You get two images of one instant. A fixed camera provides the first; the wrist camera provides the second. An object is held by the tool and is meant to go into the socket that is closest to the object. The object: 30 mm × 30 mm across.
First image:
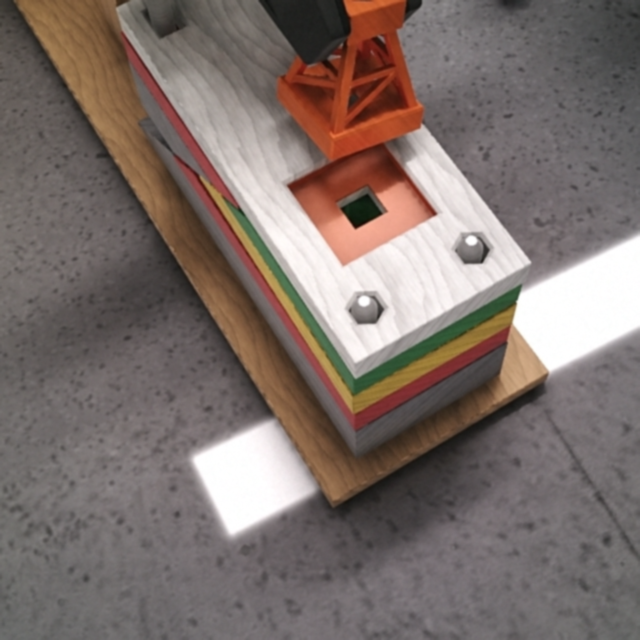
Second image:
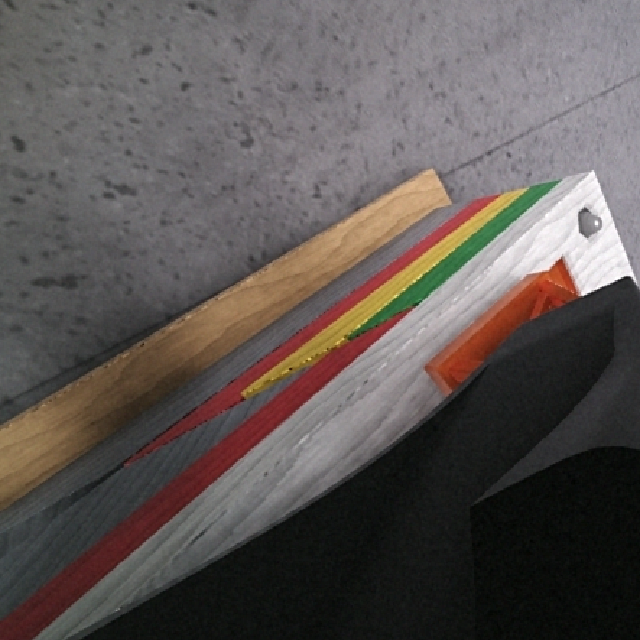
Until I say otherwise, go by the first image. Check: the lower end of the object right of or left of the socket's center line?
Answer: Left

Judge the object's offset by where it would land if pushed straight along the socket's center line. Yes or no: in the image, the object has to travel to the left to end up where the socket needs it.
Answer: No

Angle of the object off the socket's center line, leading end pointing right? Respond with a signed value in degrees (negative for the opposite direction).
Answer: -6

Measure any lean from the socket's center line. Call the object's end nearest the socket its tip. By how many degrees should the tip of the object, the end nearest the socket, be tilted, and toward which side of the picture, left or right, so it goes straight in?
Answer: 6° to the right

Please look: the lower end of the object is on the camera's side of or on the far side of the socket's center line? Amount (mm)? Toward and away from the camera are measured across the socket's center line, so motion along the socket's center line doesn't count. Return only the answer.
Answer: 22.8 mm to the far side

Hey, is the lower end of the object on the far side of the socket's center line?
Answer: Yes

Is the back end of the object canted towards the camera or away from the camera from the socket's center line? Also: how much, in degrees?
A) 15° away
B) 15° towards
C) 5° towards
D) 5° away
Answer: A

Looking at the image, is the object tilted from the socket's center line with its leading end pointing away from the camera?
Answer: No
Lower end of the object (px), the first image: (348, 114)
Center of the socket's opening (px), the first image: (361, 197)
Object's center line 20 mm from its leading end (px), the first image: (354, 56)
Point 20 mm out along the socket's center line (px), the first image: (360, 157)
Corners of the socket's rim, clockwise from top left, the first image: (283, 182), (379, 131), (441, 212), (342, 267)
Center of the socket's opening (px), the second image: (559, 335)
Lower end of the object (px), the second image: (519, 371)
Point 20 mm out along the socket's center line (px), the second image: (625, 340)
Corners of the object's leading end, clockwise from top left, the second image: (420, 367), (527, 273), (596, 375), (511, 479)
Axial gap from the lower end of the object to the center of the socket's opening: 7.4 mm
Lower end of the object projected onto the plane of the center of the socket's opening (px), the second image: (495, 368)
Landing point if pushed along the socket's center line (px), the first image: (348, 129)

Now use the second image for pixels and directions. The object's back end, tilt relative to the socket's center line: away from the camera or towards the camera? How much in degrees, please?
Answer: 16° towards

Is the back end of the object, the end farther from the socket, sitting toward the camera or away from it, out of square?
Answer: Toward the camera
